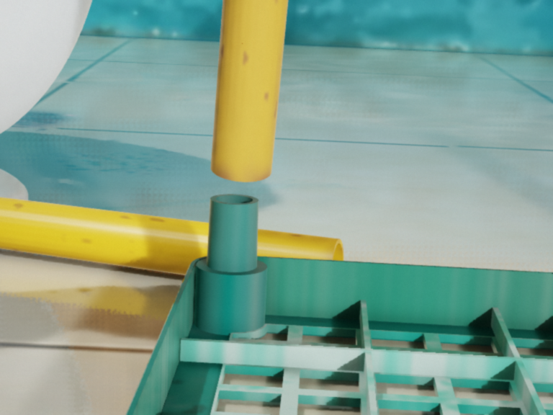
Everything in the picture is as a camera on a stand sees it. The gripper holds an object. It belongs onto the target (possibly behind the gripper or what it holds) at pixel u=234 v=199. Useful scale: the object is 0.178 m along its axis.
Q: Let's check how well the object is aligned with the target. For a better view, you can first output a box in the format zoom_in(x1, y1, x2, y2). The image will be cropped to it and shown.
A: zoom_in(90, 0, 360, 270)
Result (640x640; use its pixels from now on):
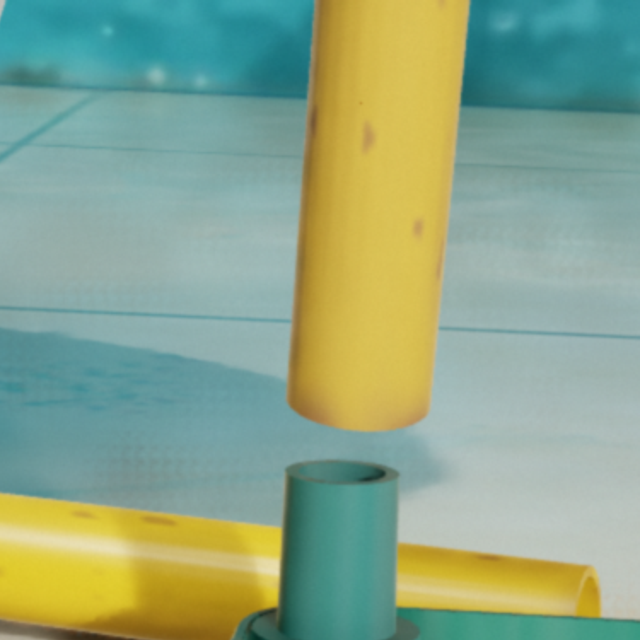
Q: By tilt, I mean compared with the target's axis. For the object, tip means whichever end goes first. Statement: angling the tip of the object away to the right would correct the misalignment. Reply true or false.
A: true
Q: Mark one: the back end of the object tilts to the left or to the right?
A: right
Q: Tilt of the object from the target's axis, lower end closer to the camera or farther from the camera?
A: Farther
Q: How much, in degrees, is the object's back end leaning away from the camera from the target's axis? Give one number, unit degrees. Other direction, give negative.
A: -13
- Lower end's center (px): (358,401)
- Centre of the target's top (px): (342,472)
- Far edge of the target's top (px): (342,459)
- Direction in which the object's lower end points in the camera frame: [-0.09, 0.90, 0.43]
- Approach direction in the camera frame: [-0.05, 0.97, 0.22]
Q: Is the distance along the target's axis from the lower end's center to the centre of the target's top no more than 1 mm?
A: No
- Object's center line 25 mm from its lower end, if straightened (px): (365,216)
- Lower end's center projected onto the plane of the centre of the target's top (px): (355,473)
